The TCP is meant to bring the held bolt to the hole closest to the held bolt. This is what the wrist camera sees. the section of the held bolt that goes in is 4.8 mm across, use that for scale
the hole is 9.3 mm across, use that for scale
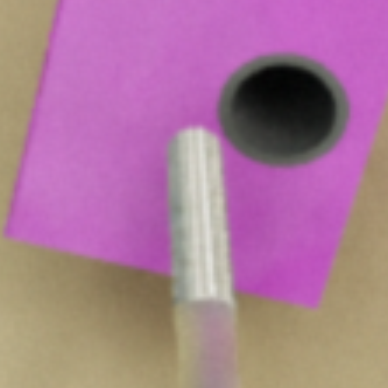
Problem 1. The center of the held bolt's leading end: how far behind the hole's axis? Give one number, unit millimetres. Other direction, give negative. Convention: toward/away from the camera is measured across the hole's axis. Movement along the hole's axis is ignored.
2.7
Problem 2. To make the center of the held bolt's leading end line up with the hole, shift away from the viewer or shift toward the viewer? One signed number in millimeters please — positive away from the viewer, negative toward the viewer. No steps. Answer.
-2.7
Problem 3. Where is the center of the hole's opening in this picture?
(283, 111)
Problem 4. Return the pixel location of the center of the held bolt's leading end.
(194, 147)
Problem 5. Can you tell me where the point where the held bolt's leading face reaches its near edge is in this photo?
(195, 123)
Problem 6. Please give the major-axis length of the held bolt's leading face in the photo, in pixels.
55
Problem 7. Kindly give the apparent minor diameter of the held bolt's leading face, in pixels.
47
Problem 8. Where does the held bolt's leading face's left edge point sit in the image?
(166, 146)
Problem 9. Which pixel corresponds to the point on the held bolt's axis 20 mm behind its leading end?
(203, 286)
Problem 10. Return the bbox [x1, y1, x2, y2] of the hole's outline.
[230, 64, 336, 156]
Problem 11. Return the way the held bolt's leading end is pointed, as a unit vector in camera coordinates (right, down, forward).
[-0.06, -0.44, 0.90]
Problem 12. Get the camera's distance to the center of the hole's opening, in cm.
15.7 cm
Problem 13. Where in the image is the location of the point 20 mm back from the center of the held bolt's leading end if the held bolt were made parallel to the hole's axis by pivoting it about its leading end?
(178, 283)
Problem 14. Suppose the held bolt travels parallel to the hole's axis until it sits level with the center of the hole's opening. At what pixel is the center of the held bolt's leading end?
(195, 131)
